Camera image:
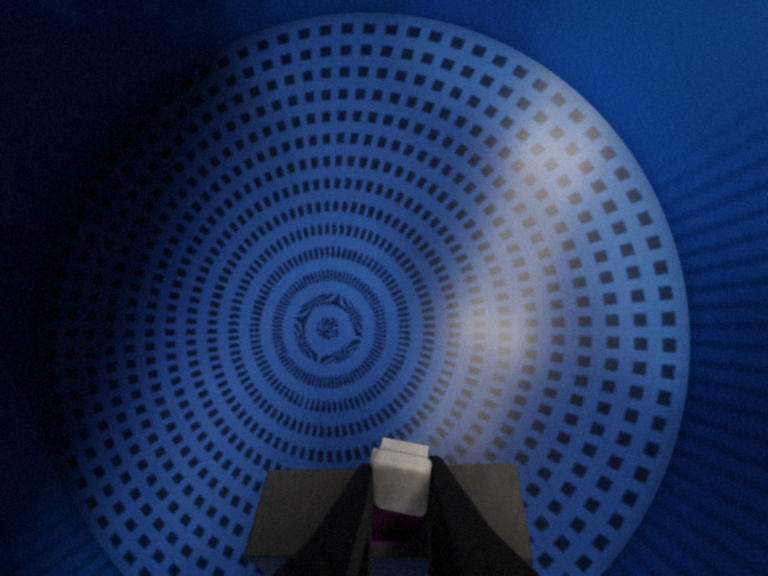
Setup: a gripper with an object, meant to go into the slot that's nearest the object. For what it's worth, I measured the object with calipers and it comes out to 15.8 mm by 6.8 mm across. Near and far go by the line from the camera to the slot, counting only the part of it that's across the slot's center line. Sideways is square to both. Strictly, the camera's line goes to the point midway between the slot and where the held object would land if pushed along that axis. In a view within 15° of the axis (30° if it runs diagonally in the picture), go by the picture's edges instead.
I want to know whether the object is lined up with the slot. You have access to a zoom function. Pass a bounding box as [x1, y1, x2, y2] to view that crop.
[300, 416, 460, 576]
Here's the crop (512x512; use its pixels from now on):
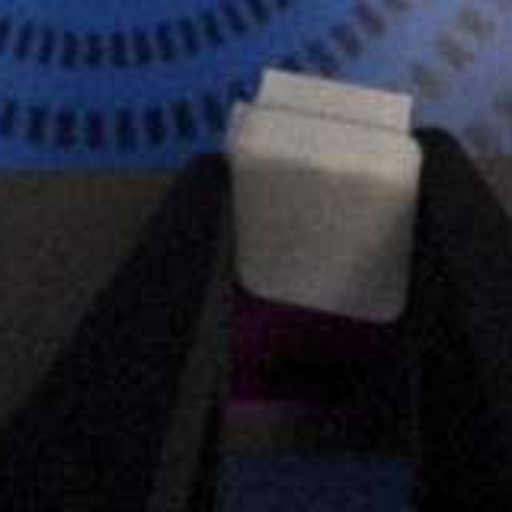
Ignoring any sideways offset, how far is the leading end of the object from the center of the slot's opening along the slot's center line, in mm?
8.7 mm
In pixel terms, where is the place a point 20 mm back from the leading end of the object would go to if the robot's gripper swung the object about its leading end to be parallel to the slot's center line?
x=275, y=156
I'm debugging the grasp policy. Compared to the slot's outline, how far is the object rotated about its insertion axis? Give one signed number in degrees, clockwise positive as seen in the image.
8°
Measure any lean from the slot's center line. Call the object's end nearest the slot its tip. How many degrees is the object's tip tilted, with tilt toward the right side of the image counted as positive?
-11°
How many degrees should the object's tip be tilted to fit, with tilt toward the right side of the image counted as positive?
11°
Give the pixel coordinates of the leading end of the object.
x=324, y=272
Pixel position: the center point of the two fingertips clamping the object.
x=320, y=203
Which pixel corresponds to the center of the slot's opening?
x=277, y=348
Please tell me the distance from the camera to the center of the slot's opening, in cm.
13.2 cm
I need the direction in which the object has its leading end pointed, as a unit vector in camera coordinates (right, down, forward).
[0.01, 0.78, 0.63]
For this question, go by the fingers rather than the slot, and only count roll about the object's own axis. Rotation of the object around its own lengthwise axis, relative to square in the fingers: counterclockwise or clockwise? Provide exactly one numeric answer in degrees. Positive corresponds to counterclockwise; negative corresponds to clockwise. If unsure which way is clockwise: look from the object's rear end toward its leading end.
-10
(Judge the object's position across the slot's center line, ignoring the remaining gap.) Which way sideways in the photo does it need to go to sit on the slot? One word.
left
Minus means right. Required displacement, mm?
6.2 mm
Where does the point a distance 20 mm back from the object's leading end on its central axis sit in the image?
x=328, y=146
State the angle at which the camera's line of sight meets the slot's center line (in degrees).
23°
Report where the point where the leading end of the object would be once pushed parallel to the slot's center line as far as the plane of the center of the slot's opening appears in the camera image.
x=342, y=314
